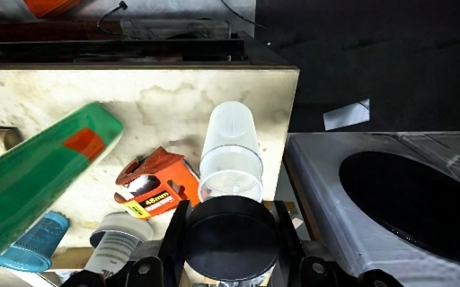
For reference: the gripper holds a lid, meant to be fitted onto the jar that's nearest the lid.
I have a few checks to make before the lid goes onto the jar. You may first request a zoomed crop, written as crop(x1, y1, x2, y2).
crop(140, 117, 310, 287)
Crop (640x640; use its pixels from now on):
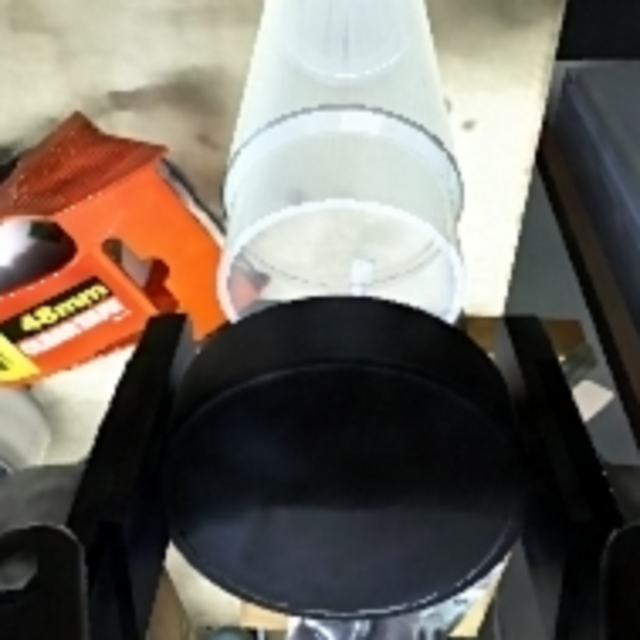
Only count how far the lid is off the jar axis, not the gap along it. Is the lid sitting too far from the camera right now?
Yes
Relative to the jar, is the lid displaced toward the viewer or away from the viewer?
Away from the viewer
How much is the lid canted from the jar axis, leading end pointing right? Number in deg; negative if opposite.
0
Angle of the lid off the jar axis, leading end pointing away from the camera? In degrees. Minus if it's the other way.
11
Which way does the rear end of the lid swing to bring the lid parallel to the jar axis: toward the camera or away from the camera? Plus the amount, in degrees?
Away, 11°
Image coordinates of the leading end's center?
(342, 431)
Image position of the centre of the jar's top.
(341, 292)
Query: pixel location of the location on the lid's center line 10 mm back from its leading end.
(342, 491)
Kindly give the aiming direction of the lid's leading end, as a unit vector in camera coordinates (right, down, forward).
[0.01, -0.38, 0.92]
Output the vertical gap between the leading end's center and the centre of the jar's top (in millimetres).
18.3 mm
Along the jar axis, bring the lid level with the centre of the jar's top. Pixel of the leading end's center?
(343, 329)
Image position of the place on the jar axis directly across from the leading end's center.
(340, 393)
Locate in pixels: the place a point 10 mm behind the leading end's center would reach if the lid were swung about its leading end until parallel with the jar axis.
(342, 500)
